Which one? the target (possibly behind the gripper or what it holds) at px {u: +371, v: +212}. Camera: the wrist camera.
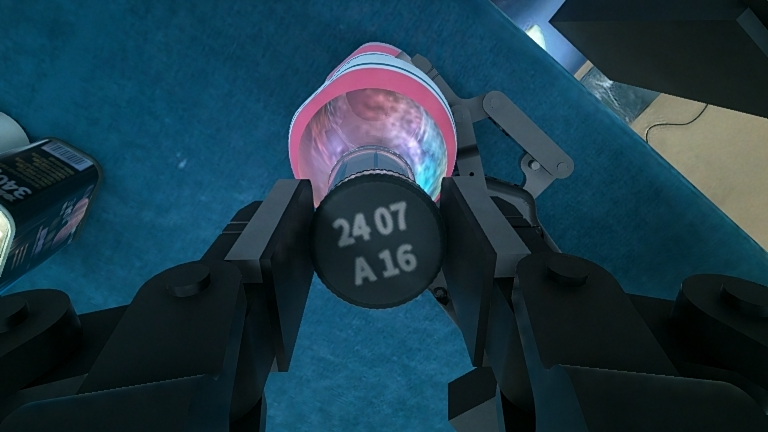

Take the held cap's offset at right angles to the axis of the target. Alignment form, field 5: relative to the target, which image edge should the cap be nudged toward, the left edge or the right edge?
Left edge

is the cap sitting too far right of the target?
yes

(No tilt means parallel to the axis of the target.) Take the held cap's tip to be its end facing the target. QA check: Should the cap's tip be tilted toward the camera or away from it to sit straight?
The tip should be tilted 17.9° toward the camera.

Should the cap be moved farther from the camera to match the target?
No

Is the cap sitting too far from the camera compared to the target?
Yes
